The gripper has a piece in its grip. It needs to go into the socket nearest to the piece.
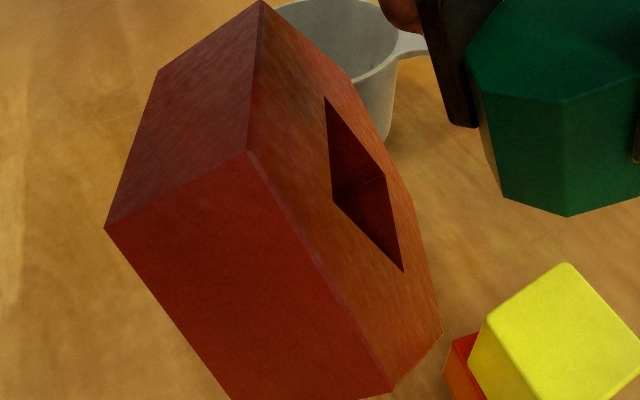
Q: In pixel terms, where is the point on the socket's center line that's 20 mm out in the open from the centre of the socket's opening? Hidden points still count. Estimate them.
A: [432, 155]
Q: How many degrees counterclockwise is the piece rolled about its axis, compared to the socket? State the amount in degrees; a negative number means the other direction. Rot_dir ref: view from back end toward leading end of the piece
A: 0
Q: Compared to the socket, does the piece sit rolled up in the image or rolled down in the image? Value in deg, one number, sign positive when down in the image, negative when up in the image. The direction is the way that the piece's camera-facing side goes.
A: 0
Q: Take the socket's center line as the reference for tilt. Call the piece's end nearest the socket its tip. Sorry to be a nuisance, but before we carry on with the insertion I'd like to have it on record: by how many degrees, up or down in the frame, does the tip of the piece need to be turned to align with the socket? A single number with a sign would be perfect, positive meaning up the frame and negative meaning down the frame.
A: -4°
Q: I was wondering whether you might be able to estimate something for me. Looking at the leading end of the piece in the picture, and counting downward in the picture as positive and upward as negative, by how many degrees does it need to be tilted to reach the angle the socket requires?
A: +4°
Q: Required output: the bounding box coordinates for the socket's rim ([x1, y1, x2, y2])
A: [323, 95, 404, 274]
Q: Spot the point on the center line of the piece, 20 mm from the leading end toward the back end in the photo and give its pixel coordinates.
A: [572, 97]
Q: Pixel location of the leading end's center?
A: [483, 129]
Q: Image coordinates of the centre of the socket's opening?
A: [364, 184]
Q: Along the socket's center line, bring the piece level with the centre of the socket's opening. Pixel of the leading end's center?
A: [360, 184]
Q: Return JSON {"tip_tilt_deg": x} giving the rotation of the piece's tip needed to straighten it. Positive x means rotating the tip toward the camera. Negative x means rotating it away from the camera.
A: {"tip_tilt_deg": -6}
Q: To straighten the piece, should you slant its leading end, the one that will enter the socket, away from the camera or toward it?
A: away
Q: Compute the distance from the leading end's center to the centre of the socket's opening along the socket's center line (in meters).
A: 0.0338 m
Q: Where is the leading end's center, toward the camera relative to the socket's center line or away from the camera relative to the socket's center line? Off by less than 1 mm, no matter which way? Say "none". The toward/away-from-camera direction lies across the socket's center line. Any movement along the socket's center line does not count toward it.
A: Toward
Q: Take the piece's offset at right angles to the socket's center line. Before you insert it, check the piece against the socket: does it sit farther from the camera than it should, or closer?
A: Closer
